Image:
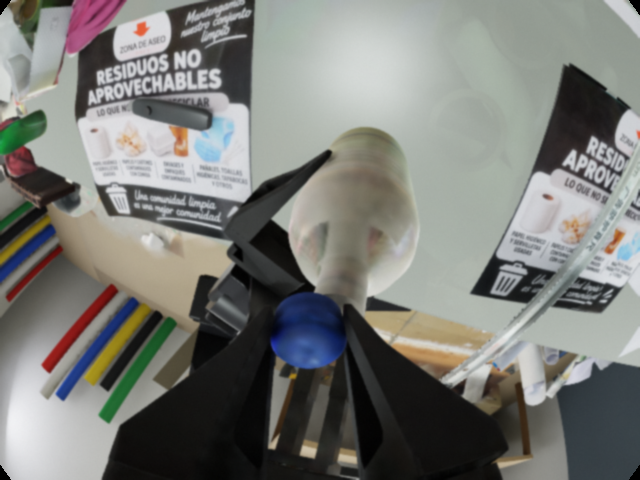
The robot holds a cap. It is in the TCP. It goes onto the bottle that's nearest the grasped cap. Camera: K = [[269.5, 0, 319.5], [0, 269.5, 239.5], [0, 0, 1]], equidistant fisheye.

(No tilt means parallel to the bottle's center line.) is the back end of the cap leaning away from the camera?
no
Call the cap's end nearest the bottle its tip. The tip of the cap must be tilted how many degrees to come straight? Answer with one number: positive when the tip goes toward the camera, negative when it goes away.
+20°
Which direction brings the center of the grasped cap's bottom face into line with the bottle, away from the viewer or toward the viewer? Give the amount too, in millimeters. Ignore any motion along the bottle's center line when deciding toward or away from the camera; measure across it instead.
away, 1.0 mm
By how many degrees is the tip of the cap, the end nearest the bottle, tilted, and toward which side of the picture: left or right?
11° to the left
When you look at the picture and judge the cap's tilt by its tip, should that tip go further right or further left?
The tip should go further right.
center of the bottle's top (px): (336, 312)
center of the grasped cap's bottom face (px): (308, 321)
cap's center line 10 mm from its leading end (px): (308, 336)
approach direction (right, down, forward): [0.21, -0.58, 0.78]
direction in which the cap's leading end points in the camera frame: [-0.04, -0.33, 0.94]
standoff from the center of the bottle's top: 8.9 mm
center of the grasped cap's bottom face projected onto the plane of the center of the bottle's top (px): (313, 305)
